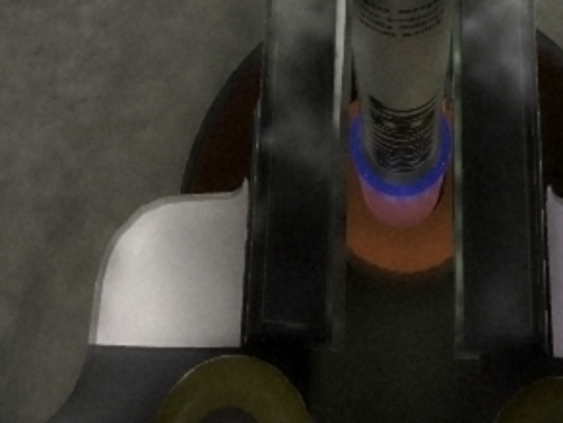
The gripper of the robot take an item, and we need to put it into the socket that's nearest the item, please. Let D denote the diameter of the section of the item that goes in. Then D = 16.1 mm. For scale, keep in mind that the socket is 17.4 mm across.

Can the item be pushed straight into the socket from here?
No. Shift the item 0.6 mm to the right and 2.0 mm toward the top of the picture. Then guide it straight in.
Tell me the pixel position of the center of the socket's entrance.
[403, 174]
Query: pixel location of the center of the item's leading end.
[400, 184]
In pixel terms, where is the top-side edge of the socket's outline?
[402, 127]
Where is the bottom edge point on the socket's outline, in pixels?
[404, 223]
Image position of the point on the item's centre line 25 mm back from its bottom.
[400, 162]
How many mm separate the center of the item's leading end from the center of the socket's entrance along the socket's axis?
Unclear when looking along the axis: about 0 to 16 mm. A side view would settle it.
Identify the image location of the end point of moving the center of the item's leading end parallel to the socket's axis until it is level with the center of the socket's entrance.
[400, 185]
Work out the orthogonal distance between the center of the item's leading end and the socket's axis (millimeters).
2.1
